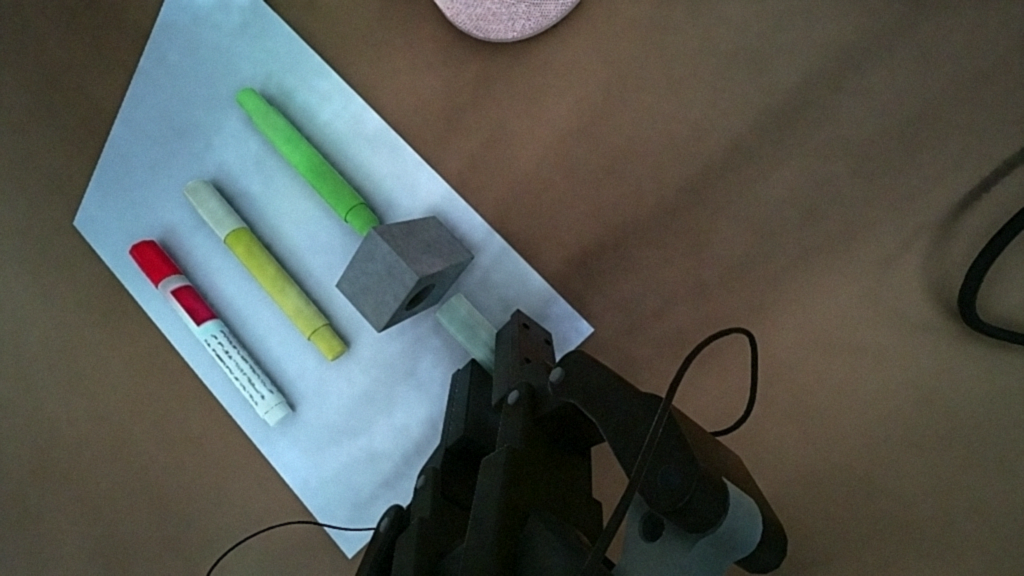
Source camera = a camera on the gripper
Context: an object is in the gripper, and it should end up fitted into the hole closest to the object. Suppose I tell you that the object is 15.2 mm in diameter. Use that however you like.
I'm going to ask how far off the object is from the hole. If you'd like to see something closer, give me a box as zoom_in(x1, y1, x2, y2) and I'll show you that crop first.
zoom_in(370, 240, 510, 380)
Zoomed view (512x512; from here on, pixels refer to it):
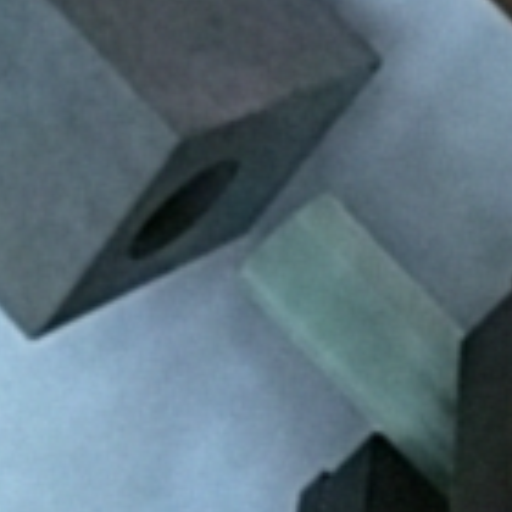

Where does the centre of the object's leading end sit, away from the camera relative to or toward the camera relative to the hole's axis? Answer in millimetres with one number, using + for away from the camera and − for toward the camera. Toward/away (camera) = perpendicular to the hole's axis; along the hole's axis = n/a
9
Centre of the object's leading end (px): (283, 237)
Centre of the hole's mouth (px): (184, 209)
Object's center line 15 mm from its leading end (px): (368, 325)
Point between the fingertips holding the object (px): (477, 429)
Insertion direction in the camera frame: [-0.70, -0.71, 0.12]
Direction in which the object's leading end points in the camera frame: [-0.70, -0.71, 0.09]
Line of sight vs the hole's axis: 75 degrees
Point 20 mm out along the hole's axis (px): (300, 333)
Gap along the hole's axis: 8 mm
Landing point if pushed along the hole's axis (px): (236, 187)
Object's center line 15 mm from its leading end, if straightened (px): (367, 325)
